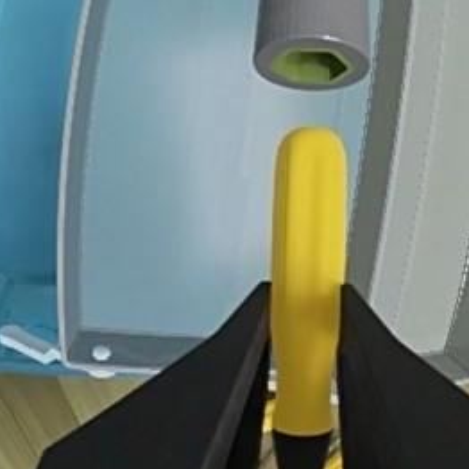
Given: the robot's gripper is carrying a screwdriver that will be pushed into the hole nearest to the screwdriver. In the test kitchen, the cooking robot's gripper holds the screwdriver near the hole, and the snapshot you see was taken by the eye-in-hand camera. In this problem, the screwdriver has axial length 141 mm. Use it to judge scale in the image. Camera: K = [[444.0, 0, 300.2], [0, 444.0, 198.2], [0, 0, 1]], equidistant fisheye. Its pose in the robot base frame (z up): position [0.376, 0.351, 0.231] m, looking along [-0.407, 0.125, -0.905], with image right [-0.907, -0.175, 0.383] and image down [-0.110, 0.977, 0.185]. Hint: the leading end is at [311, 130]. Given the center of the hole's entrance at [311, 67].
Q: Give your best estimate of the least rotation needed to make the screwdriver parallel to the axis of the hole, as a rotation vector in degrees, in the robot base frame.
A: [1, 0, -1]

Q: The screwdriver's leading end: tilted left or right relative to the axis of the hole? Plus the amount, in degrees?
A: 0°

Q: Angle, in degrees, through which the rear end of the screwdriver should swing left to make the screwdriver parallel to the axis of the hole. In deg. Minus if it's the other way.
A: 0

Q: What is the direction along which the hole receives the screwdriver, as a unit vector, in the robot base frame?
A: [0.00, -0.94, -0.33]

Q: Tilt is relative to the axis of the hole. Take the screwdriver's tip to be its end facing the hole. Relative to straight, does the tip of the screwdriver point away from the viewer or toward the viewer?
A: toward

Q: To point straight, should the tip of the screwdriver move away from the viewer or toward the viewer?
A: away
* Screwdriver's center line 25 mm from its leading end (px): [308, 225]
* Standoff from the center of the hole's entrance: 17.7 mm
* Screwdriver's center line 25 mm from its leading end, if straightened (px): [308, 225]
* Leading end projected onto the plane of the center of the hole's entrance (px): [313, 70]
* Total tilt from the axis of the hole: 2°
